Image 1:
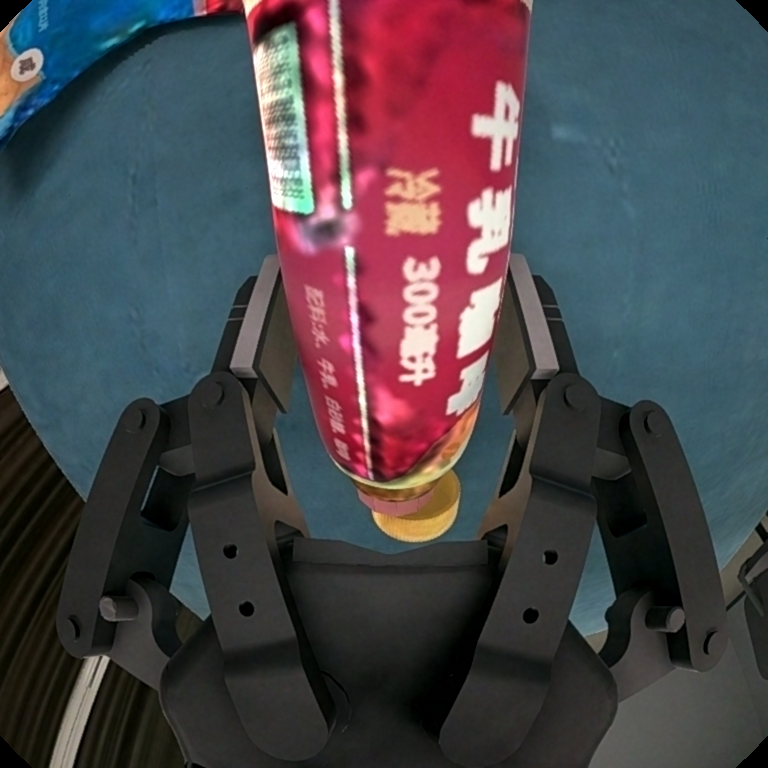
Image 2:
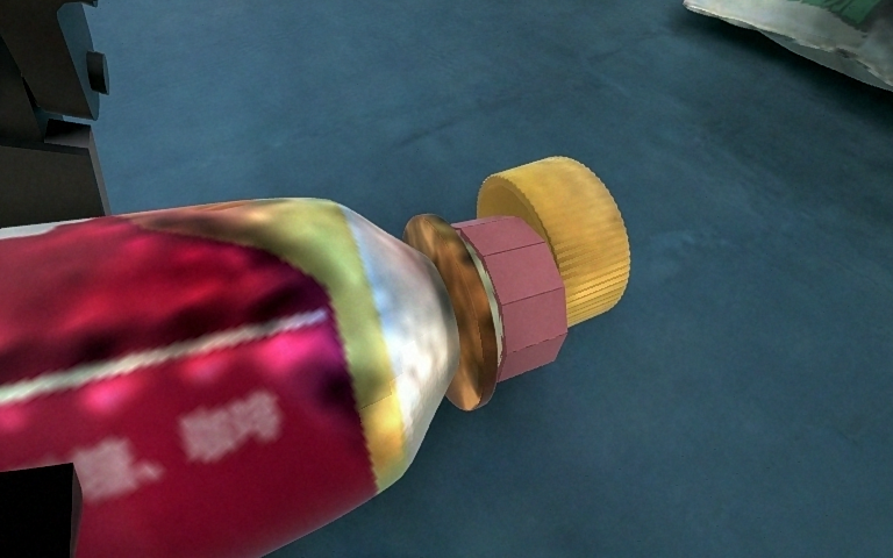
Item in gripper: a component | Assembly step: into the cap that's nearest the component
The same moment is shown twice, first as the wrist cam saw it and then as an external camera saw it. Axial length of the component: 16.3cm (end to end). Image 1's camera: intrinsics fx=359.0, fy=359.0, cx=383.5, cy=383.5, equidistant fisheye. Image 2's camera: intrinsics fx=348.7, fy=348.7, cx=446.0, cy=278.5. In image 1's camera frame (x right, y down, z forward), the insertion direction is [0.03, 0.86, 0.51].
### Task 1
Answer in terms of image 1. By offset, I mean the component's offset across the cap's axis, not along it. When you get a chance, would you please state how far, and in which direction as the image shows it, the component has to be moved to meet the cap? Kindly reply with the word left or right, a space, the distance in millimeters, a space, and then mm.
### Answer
right 8 mm
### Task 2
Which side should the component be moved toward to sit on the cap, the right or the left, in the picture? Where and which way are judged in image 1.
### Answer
right
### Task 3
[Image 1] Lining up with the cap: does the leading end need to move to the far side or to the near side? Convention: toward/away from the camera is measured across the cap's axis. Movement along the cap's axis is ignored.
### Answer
far side
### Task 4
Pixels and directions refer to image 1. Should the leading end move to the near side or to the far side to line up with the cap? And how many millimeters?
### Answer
2 mm to the far side
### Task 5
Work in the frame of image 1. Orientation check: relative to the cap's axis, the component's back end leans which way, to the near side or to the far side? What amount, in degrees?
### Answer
11 deg to the near side
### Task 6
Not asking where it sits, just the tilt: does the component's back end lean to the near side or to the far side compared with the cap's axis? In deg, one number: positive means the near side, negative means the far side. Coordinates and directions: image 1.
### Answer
11
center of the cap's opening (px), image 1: (415, 485)
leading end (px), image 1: (395, 482)
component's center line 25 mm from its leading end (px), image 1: (395, 443)
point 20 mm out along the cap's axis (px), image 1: (416, 449)
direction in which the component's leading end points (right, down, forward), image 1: [0.03, 0.75, 0.66]
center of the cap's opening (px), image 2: (511, 258)
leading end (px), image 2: (514, 290)
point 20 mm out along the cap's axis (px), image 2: (430, 287)
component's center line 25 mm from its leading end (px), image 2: (403, 322)
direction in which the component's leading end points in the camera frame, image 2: [0.91, -0.23, 0.35]
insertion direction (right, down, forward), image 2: [0.92, -0.33, 0.20]
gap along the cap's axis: 4 mm
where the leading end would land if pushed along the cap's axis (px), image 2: (531, 284)
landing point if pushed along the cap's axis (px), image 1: (395, 488)
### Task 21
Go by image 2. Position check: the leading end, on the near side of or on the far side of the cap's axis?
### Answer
near side
